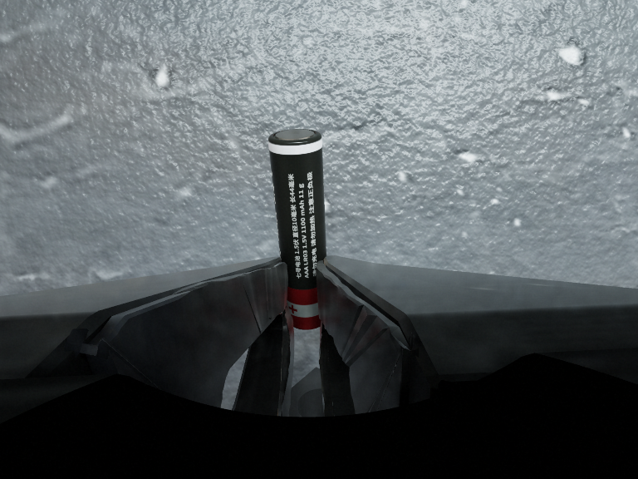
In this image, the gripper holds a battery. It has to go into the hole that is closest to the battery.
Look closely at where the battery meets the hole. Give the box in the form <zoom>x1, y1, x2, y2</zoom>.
<zoom>60, 70, 450, 460</zoom>
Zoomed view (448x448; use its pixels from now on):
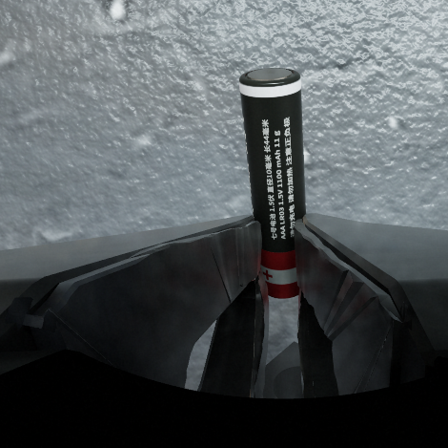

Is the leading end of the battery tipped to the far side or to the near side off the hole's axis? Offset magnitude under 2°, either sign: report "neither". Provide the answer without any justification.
Far side

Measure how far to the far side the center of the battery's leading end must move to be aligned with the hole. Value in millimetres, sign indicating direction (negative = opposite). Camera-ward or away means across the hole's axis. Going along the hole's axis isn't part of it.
2.0

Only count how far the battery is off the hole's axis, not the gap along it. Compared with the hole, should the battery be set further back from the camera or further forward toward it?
Further back

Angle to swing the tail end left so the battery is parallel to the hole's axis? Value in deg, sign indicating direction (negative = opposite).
0
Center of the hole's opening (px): (298, 384)
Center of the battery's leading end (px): (284, 288)
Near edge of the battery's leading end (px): (285, 304)
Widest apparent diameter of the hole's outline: 52 px
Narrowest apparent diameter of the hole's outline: 39 px
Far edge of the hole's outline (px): (297, 366)
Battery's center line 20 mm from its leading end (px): (278, 204)
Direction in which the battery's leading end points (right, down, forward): [0.04, 0.88, 0.47]
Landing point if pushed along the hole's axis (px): (290, 391)
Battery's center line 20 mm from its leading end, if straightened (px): (279, 199)
